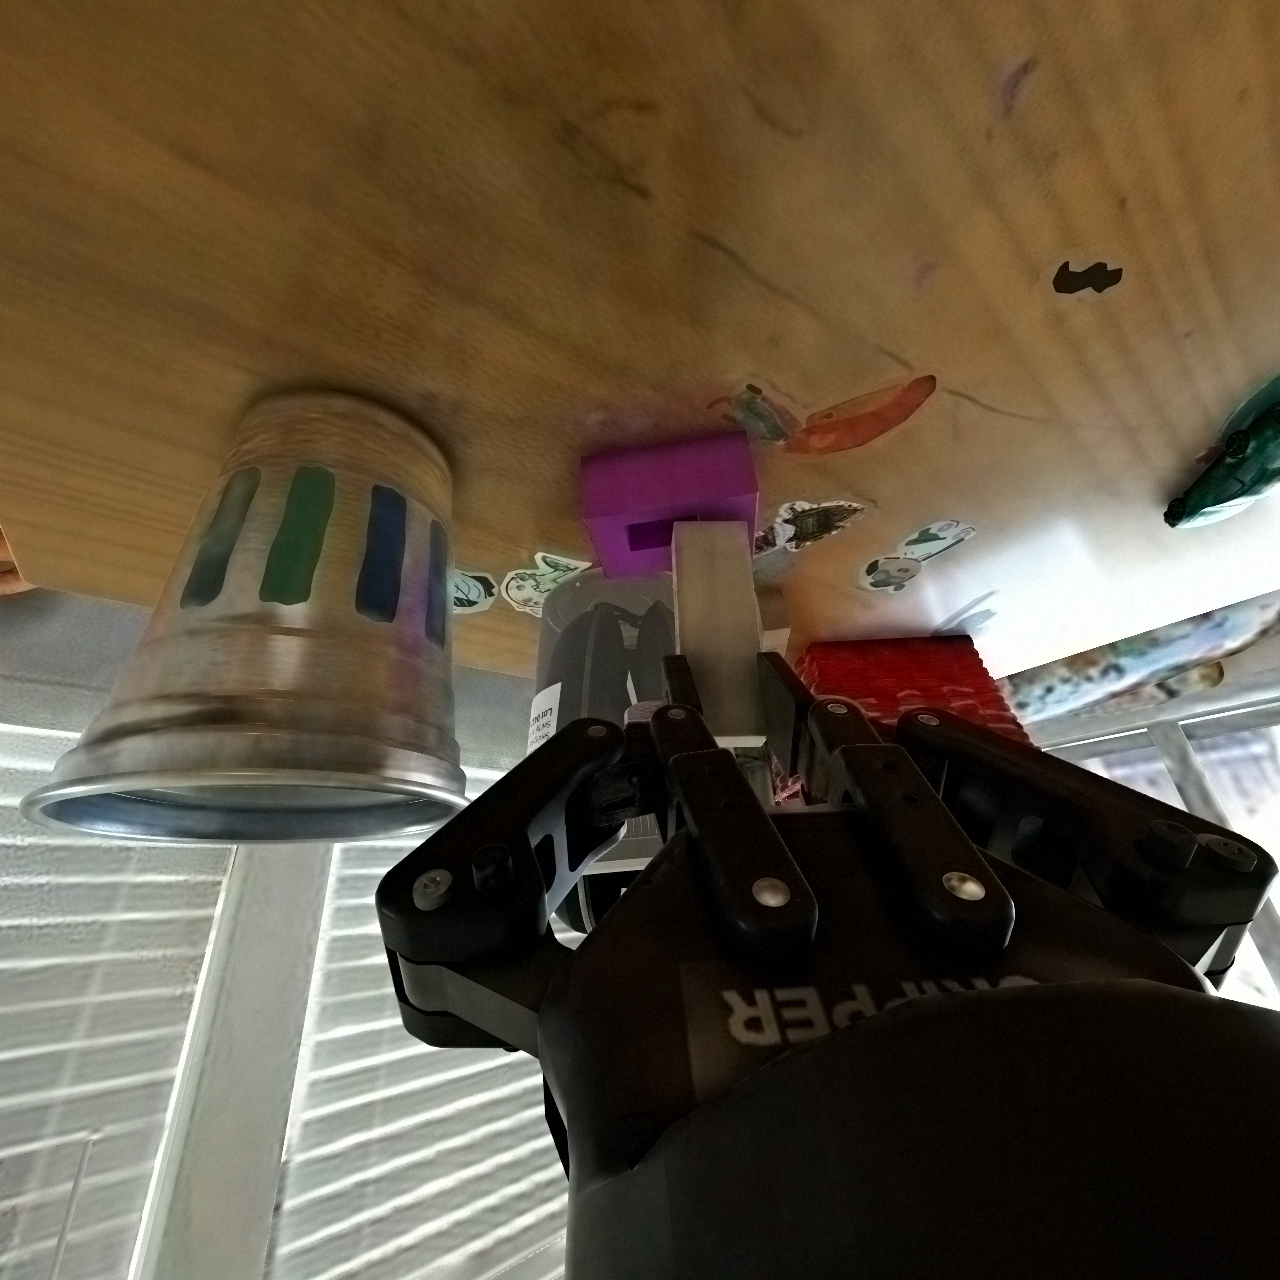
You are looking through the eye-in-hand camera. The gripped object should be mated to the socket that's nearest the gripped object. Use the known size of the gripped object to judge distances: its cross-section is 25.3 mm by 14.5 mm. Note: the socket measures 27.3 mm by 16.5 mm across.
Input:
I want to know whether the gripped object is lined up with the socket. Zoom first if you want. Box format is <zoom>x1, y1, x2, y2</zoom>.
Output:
<zoom>550, 440, 900, 790</zoom>
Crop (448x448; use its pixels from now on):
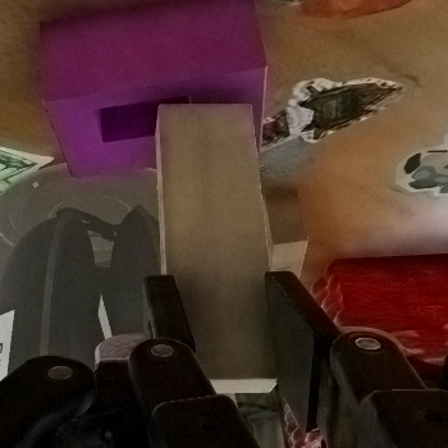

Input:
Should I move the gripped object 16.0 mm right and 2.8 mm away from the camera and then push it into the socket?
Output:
Not yet. That move goes the wrong way. Swing the gripped object's back end 4° right, pivoting on its leading end. Twist it 9° counterclockwise, as seen from its back end. Move the gripped object 16.0 mm left and 2.8 mm away from the camera. Then slide it straight in.

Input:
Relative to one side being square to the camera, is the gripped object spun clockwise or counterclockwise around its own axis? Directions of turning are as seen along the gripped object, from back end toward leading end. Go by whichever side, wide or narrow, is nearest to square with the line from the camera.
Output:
clockwise
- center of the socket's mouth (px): [144, 119]
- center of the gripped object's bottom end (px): [201, 118]
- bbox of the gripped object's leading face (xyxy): [155, 102, 251, 133]
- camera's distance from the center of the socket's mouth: 20.6 cm
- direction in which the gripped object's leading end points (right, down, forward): [-0.01, -0.91, 0.41]
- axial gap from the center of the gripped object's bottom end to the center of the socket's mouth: 4.6 mm
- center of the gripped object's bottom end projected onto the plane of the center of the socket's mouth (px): [199, 105]
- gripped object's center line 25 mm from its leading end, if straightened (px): [213, 195]
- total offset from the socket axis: 16.2 mm
